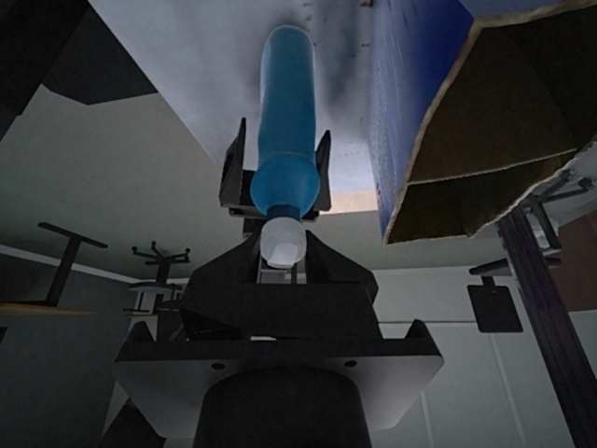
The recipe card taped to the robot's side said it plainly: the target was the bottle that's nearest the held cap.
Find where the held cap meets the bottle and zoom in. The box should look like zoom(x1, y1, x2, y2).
zoom(250, 200, 350, 300)
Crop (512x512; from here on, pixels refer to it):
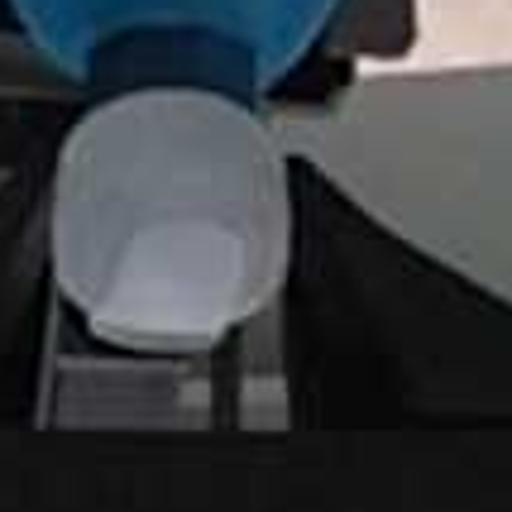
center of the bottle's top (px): [173, 131]
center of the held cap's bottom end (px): [172, 179]
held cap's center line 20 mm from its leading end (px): [171, 286]
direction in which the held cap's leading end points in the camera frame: [-0.04, -0.64, 0.77]
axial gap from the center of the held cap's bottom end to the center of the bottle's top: 7.6 mm
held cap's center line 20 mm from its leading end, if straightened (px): [169, 320]
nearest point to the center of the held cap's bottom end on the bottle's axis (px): [172, 181]
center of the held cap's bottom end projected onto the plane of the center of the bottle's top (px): [173, 130]
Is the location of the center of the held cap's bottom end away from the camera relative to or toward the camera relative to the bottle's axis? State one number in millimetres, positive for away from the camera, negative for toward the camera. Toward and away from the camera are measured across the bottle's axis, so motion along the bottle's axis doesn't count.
-0.4
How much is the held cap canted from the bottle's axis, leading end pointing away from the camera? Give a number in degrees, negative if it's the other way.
26
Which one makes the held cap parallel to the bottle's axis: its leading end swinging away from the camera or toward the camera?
toward
